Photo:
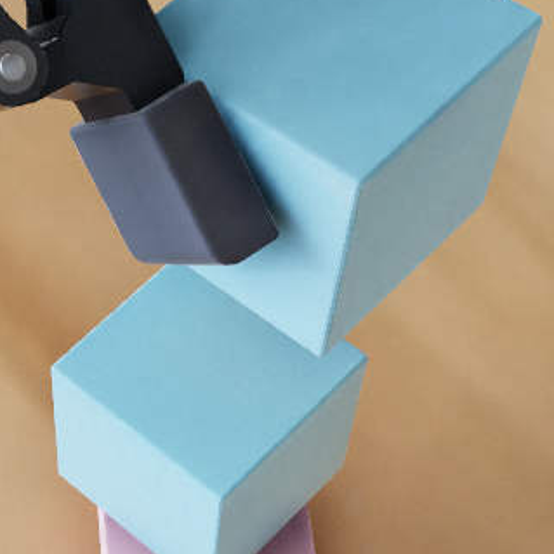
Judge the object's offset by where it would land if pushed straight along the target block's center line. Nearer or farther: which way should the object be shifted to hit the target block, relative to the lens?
Nearer
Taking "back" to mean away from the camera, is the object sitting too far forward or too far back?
too far back
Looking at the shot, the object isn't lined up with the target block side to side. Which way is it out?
Right
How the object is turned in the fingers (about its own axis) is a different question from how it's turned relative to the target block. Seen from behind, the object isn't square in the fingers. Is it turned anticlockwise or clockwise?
anticlockwise
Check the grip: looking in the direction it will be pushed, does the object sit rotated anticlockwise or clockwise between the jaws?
It sits rotated anticlockwise between the jaws.
